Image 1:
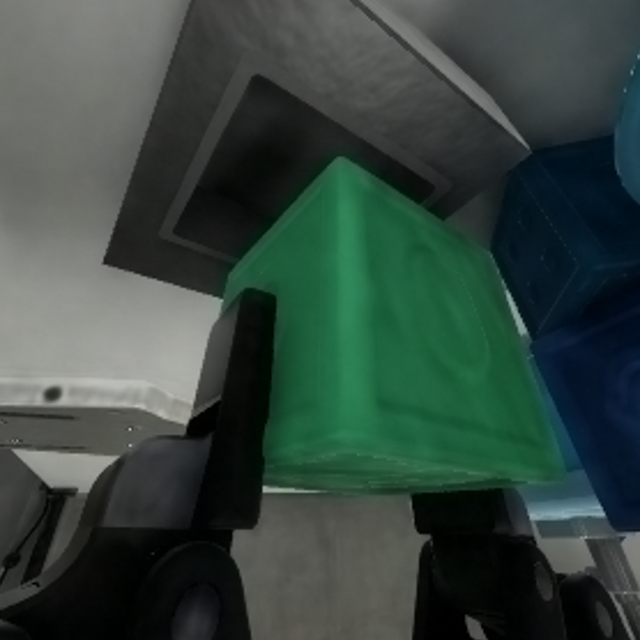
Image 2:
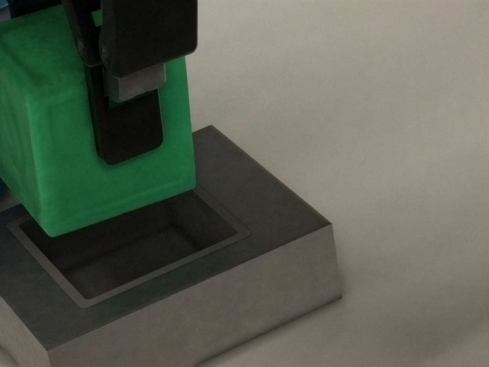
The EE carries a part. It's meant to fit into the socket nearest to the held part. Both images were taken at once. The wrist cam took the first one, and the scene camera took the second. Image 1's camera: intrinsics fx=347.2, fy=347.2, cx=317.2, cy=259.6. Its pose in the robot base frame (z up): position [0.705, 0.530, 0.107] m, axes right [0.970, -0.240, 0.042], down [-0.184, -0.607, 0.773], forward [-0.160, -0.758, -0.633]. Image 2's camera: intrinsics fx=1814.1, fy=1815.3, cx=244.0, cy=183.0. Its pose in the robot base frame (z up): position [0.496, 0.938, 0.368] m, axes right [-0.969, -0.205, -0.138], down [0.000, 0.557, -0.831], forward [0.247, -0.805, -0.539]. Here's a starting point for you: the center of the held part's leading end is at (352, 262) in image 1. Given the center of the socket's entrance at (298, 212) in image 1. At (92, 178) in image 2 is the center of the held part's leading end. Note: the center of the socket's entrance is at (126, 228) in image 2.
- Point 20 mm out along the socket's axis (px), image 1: (299, 266)
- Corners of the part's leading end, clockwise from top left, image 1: (339, 148), (492, 250), (359, 323), (227, 272)
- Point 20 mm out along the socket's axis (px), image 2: (116, 179)
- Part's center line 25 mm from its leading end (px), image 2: (83, 115)
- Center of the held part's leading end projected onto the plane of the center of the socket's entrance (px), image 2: (99, 209)
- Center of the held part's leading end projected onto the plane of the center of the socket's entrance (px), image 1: (348, 230)

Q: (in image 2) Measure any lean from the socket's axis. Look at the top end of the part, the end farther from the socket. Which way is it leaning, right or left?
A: Right

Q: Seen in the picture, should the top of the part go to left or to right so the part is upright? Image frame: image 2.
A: left

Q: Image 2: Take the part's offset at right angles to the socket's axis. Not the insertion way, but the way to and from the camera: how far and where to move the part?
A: 15.4 mm closer to the camera

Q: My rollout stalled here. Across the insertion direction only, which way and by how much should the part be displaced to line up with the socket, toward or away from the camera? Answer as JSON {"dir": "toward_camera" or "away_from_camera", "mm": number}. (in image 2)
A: {"dir": "toward_camera", "mm": 15.4}

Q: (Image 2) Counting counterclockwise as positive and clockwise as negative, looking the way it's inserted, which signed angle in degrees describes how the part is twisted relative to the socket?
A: -2°

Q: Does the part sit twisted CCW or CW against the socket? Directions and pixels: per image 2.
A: It sits twisted 2° CW.

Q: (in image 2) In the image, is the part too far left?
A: Yes

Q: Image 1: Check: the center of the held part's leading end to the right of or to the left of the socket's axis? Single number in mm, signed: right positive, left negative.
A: +14.6

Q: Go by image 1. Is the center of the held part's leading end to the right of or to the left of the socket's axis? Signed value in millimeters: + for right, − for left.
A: +14.6

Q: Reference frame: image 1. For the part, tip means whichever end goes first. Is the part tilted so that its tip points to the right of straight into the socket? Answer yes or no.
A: yes
